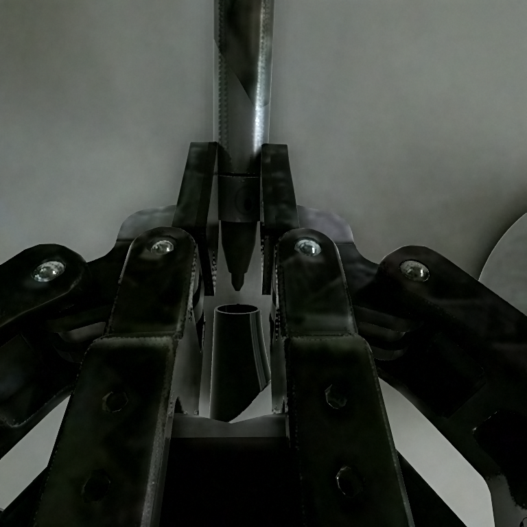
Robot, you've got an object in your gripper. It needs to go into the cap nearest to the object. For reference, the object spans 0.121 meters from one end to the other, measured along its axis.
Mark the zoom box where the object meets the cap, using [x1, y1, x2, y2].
[150, 200, 310, 360]
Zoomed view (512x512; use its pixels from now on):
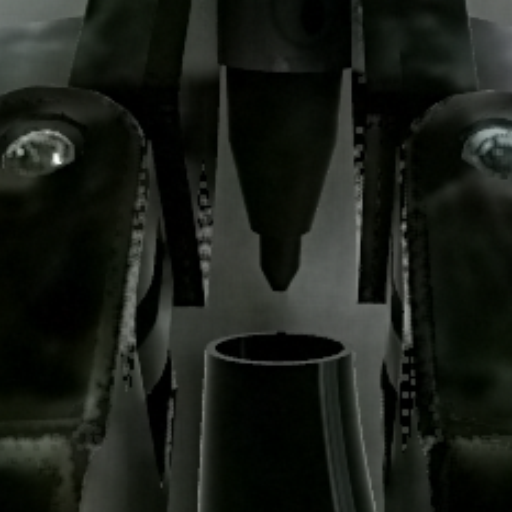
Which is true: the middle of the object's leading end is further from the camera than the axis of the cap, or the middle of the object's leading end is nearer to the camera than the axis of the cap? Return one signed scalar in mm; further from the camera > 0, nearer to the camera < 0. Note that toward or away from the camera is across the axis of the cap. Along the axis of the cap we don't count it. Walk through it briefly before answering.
Leading end at [279, 291], cap at [280, 347]
Gap along the axis ≈ 7.3 mm
Pushed straight in, it lands at [278, 363]
Its miss has a component of 16.4 px nearer to the camera
Scale that way ≈ 2.2 px/mm
Offset = 16.4 / 2.2 = 7.5 mm
Answer: -7.5
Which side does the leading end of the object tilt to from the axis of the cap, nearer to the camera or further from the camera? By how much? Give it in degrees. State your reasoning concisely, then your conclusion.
If it were straight, the object would be seen about 80° from end-on
It's seen about 67° from end-on
Its back end leans 80 - 67 = 13° nearer to the camera, so its leading end points further from the camera
Answer: 13° further
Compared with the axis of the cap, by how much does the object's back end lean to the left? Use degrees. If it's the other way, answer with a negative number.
-1
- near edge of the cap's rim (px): [279, 362]
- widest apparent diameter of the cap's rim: 129 px
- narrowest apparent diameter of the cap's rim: 28 px
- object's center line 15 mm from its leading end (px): [282, 146]
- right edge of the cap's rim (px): [344, 347]
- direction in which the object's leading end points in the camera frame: [-0.04, 0.95, 0.31]
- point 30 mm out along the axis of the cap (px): [281, 63]
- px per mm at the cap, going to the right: 9.5
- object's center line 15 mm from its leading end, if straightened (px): [280, 140]
